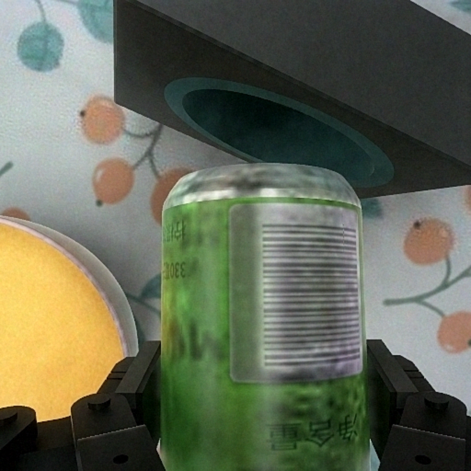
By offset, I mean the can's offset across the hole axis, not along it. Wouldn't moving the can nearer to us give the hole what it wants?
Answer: Yes
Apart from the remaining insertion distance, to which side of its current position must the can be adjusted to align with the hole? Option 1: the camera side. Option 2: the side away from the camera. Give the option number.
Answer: 1
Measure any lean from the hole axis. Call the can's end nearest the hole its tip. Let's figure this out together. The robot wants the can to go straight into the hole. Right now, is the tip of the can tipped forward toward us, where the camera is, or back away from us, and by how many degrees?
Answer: Back away from us, 2 degrees.
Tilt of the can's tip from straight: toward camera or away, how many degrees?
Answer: Away, 2°
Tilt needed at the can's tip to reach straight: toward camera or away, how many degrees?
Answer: Toward, 2°
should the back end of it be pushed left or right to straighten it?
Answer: left
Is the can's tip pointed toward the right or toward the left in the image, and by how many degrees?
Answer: Toward the left, 21°
